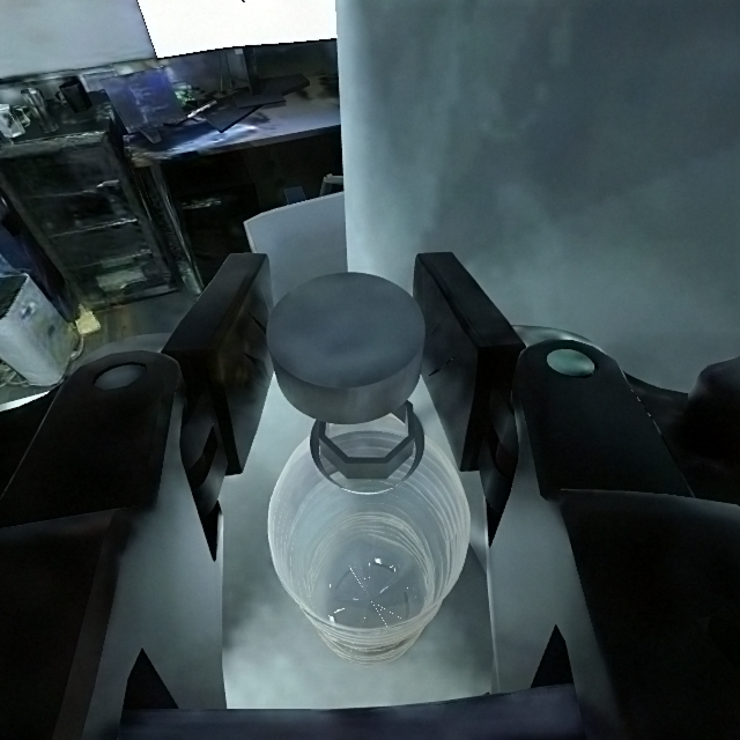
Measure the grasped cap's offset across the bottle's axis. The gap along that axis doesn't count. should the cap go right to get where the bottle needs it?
yes
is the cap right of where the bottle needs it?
no
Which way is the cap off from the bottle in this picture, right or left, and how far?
Left, 3.2 mm
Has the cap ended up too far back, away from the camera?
Yes
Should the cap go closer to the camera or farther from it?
Closer
